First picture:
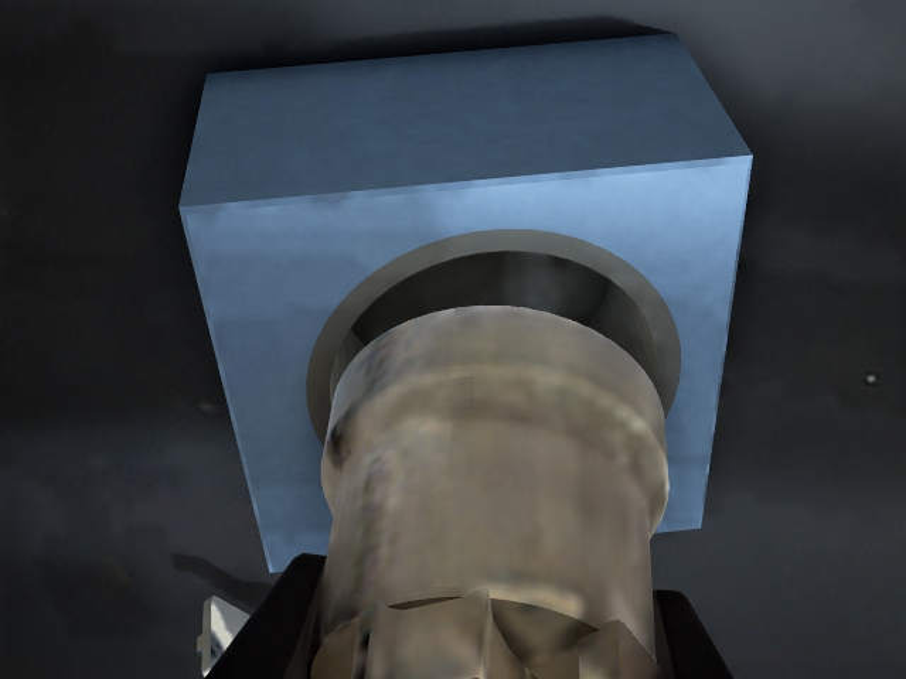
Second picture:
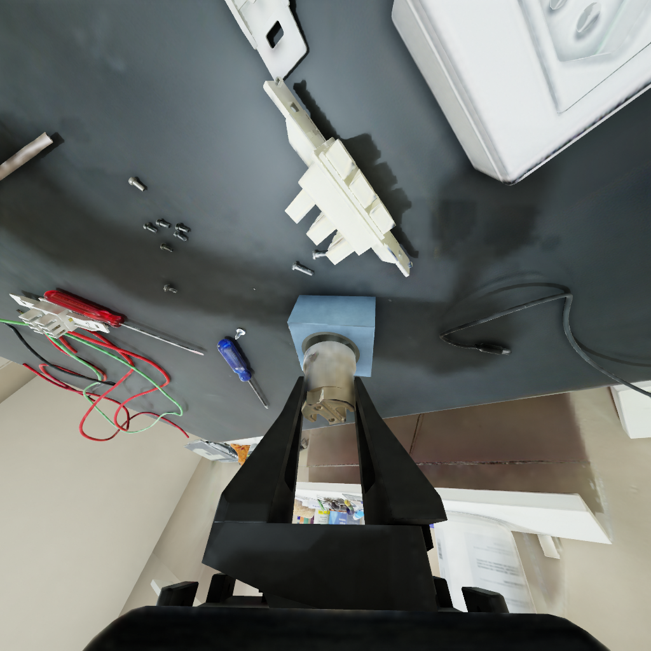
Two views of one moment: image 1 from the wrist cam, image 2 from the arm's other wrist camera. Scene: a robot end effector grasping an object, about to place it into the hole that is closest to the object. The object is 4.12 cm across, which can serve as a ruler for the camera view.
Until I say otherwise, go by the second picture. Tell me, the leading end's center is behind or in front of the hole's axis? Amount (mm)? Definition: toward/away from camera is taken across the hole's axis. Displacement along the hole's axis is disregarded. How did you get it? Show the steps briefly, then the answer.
The second picture: leading end at (329, 358), hole at (330, 352)
The first picture: leading end at (496, 427), hole at (495, 390)
Let g be the gap along the axis, d the offset away from the second picture's camera, and s the offset to the right in the second picture
s ≈ 0.6 mm
In the second picture it looks 4.9 mm out along the axis: 0.79 g + 0.61 d = 4.9
In the first picture it looks 4.5 mm out along the axis: 0.67 g - 0.71 d - 0.24 s = 4.5
Solving: g = 6.5 mm, d = -0.4 mm
=> 0.4 mm in front

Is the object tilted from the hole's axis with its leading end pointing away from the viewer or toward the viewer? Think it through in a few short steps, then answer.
Leading end at (329, 358)
30 mm back along its center line: (329, 392)
If it were straight, that would be at (322, 393)
The difference has a component of 1.8 px toward the viewer
At about 0.7 px/mm, that's 1.8 / 0.7 = 2.6 mm
Its rear end leans asin(2.6 / 30) = 5° that way, so its leading end points away from the viewer
=> away

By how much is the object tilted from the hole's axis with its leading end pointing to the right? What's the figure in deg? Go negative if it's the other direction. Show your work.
Leading end at (329, 358)
30 mm back along its center line: (329, 392)
If it were straight, that would be at (322, 393)
The difference has a component of 6.7 px to the right
At about 1.46 px/mm, that's 6.7 / 1.46 = 4.6 mm
Its rear end leans asin(4.6 / 30) = 9° that way, so its leading end points to the left
=> -9

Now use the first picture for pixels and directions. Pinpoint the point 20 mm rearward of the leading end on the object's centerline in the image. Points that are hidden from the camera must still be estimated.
(488, 561)

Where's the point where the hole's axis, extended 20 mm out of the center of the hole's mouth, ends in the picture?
(516, 506)

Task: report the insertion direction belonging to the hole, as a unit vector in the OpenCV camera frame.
[-0.09, -0.62, 0.78]

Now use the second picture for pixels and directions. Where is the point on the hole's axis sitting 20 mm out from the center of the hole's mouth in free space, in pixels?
(325, 373)

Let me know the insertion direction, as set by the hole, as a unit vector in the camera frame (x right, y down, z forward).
[0.18, -0.69, 0.70]

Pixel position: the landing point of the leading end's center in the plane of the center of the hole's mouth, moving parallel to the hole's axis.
(330, 352)

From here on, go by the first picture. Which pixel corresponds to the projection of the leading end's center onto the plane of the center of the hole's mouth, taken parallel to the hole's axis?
(490, 392)

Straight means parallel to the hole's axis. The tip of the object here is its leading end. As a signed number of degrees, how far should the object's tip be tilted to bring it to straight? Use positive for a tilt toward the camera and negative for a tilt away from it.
-2°
